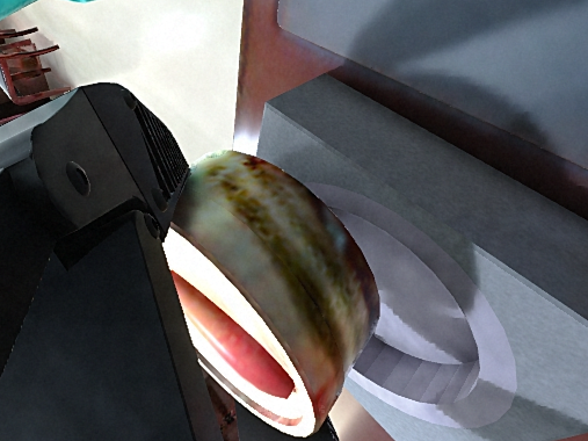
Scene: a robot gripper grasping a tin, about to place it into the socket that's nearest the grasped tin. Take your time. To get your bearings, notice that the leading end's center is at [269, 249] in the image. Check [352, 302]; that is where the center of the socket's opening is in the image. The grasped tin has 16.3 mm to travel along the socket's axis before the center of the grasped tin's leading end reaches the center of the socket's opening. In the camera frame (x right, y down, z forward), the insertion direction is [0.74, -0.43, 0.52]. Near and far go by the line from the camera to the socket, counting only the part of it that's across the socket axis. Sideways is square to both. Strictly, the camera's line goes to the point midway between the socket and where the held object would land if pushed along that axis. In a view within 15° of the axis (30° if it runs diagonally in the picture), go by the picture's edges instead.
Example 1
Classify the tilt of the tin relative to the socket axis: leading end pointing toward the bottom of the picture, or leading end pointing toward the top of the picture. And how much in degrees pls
6° up
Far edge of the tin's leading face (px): [243, 287]
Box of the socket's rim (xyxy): [270, 204, 478, 403]
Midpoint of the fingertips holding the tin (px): [213, 265]
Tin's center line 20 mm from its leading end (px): [228, 290]
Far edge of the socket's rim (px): [310, 329]
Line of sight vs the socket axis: 58°
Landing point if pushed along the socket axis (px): [300, 224]
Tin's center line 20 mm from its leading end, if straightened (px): [224, 285]
